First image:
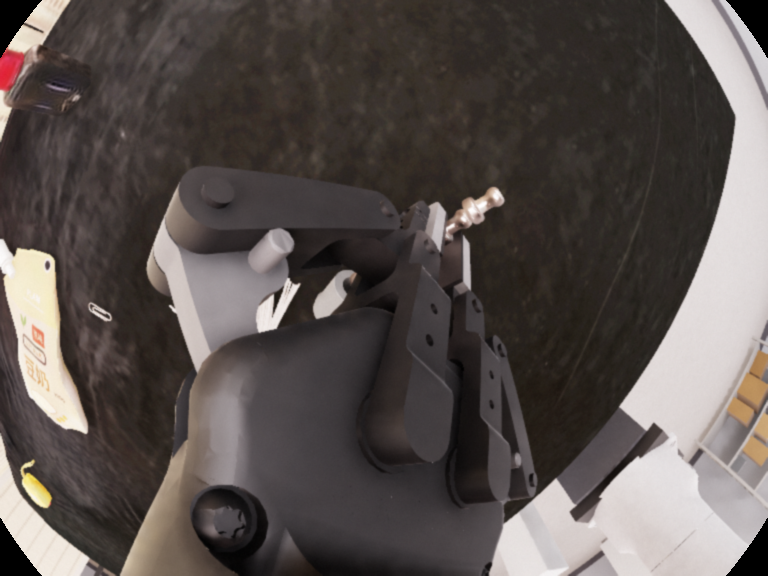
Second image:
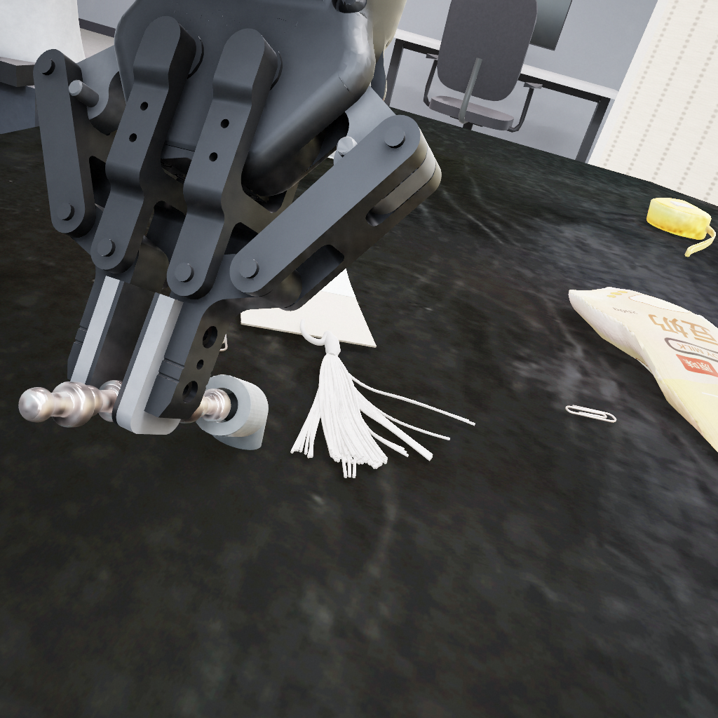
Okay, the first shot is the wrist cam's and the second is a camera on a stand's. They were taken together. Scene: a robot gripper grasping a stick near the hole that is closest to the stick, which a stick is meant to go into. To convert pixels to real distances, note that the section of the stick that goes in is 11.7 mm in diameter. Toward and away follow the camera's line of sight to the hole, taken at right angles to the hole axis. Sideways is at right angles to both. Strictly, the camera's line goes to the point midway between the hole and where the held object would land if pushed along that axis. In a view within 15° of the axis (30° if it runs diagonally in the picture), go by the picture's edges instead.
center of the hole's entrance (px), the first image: (353, 287)
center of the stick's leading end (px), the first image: (356, 285)
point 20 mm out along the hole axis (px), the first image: (374, 265)
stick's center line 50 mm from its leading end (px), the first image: (438, 232)
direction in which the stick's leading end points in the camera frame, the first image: [-0.75, 0.46, 0.48]
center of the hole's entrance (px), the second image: (221, 405)
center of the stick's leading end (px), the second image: (218, 405)
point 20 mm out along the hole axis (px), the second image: (203, 401)
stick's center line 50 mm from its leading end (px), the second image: (120, 406)
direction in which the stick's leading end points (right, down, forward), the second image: [0.35, 0.06, 0.94]
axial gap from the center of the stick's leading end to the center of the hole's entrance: 2 mm
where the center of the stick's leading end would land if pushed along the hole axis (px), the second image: (220, 405)
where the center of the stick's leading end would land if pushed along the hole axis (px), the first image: (354, 287)

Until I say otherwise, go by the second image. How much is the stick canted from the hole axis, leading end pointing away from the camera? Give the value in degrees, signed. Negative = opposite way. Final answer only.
-15

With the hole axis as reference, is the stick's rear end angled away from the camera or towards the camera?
away
